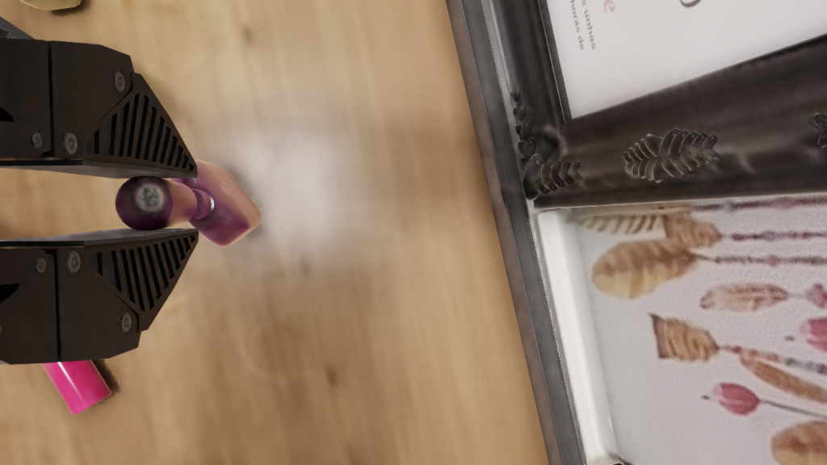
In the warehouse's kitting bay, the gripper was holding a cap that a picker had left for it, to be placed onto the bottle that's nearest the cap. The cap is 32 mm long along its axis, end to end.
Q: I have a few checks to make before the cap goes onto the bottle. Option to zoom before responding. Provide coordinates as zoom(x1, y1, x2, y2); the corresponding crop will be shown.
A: zoom(130, 150, 240, 260)
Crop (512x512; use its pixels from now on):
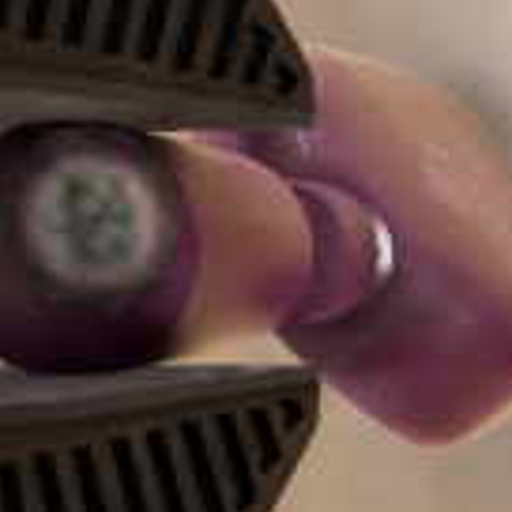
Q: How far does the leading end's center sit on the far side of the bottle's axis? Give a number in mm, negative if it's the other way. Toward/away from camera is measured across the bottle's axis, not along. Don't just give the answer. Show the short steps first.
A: Leading end at (214, 250), bottle at (275, 253)
Gap along the axis ≈ 8.6 mm
Pushed straight on, it lands at (251, 248)
Its miss has a component of 23.7 px further from the camera
Scale that way ≈ 12.75 px/mm
Offset = 23.7 / 12.75 = 1.9 mm
Answer: +1.9
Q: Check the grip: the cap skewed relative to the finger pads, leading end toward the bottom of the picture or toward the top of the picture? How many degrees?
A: 0°
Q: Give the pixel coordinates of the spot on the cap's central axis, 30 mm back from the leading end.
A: (64, 248)
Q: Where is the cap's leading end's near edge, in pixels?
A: (316, 245)
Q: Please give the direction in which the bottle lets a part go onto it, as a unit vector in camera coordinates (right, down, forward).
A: [-0.04, -0.06, 1.00]
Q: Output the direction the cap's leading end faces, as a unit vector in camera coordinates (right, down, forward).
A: [-0.05, -0.04, 1.00]
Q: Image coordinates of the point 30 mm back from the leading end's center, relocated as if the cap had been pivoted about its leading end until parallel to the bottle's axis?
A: (59, 257)
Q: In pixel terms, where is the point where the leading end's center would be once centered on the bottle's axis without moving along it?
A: (239, 255)
